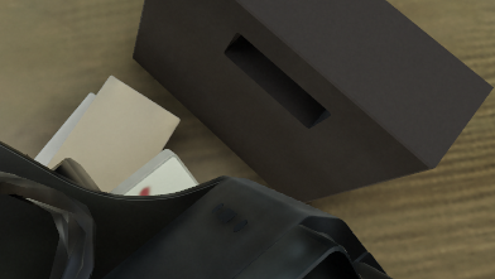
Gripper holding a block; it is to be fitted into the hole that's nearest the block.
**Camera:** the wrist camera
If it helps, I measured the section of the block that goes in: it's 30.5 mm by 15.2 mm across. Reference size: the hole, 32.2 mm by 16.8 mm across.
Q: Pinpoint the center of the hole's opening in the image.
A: [274, 81]

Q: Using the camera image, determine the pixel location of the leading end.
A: [206, 192]

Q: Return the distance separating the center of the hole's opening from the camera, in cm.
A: 15.8 cm

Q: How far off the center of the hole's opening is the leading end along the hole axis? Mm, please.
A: 34.4 mm

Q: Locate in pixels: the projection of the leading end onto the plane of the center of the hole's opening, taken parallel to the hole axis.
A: [286, 102]

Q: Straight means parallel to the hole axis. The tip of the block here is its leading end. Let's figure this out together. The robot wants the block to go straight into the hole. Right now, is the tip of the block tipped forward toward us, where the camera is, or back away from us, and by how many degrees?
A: Forward toward us, 11 degrees.

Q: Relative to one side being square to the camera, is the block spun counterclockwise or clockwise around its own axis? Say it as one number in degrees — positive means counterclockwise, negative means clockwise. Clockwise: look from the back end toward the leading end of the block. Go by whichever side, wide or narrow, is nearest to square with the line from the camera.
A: -14

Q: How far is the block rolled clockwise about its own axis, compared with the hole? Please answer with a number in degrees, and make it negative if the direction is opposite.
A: 11

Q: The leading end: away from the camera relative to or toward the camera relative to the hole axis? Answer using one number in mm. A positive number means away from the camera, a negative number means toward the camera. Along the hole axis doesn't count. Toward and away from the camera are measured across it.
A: 4.7

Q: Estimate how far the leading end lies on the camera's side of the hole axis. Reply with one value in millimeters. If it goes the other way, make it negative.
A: -4.7

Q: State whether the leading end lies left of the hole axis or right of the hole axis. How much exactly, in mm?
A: Right, 6.2 mm
